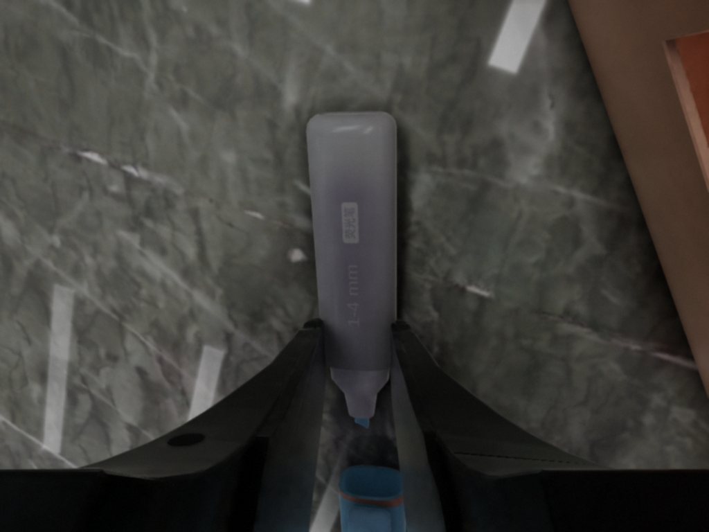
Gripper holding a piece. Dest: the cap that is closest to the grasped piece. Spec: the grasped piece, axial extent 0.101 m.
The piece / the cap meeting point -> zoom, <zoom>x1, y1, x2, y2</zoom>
<zoom>230, 292, 470, 532</zoom>
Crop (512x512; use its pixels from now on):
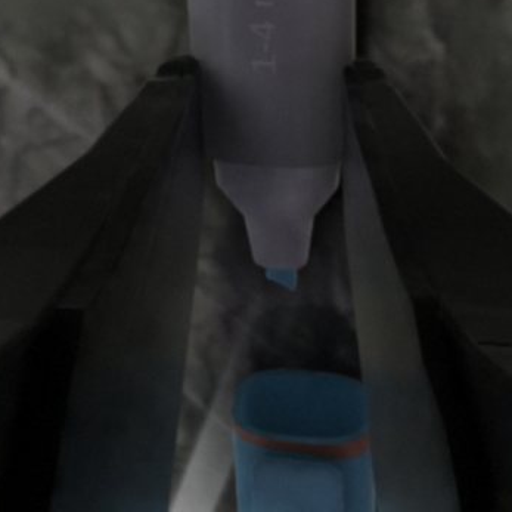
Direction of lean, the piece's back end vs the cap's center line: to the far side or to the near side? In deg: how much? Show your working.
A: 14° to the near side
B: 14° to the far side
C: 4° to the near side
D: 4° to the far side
If it were straight, the piece would be seen about 52° from end-on
It's seen about 48° from end-on
Its back end leans 52 - 48 = 4° to the near side, so its leading end points to the far side
=> C
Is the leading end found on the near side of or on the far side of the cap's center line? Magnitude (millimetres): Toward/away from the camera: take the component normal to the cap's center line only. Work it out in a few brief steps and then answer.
Leading end at (287, 286), cap at (303, 404)
Gap along the axis ≈ 20.8 mm
Pushed straight in, it lands at (291, 390)
Its miss has a component of 14.4 px to the far side
Scale that way ≈ 4.63 px/mm
Offset = 14.4 / 4.63 = 3.1 mm
=> far side, 3.1 mm
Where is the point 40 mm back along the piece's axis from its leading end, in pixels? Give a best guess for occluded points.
(280, 66)
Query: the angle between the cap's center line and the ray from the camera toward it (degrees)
46°
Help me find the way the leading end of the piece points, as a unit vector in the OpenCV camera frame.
[0.03, 0.92, 0.39]
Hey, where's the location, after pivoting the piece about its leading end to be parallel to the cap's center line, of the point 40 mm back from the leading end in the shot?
(279, 58)
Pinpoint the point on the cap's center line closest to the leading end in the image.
(300, 299)
